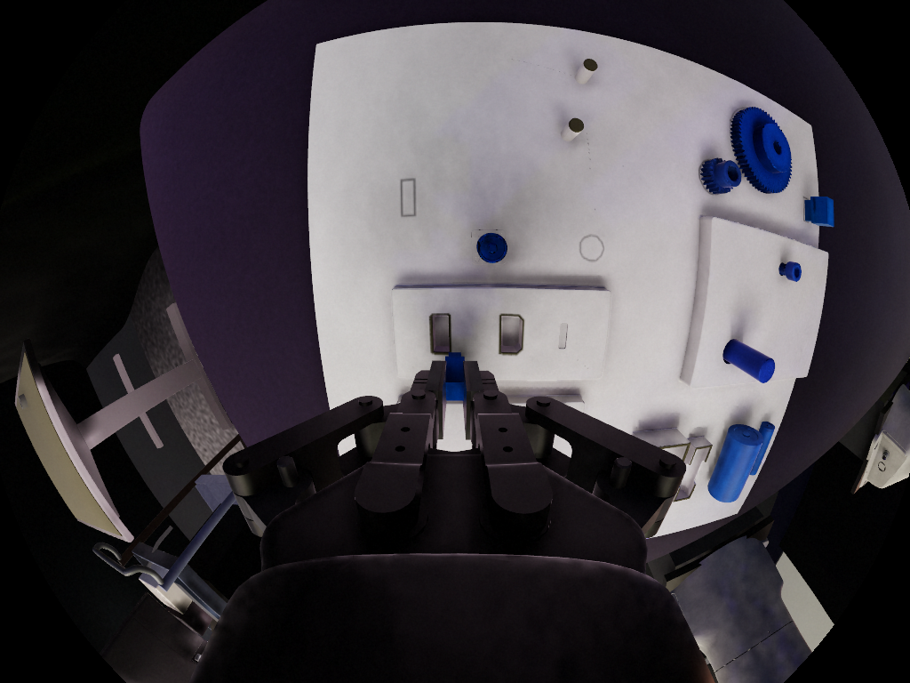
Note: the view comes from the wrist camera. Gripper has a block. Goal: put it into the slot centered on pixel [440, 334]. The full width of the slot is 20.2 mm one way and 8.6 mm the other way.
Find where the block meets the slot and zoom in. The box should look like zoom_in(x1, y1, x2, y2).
zoom_in(360, 290, 520, 450)
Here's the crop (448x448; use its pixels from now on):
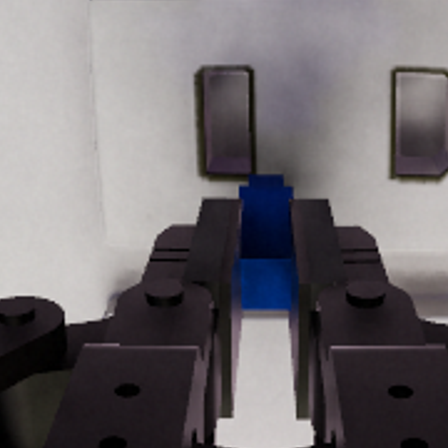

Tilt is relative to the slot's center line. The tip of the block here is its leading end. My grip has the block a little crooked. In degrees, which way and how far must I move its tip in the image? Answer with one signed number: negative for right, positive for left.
-4.1°

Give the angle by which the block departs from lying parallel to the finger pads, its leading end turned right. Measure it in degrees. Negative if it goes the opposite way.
-0.6

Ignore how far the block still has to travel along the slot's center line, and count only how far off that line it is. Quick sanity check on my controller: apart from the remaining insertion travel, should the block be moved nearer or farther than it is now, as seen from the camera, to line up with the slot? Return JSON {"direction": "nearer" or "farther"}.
{"direction": "nearer"}
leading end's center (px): (267, 218)
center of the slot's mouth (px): (226, 124)
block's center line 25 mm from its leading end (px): (268, 281)
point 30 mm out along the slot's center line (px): (207, 178)
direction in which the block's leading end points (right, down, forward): [-0.01, -0.34, 0.94]
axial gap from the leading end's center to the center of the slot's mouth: 3.9 mm
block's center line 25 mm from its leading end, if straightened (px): (258, 276)
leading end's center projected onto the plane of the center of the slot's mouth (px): (268, 210)
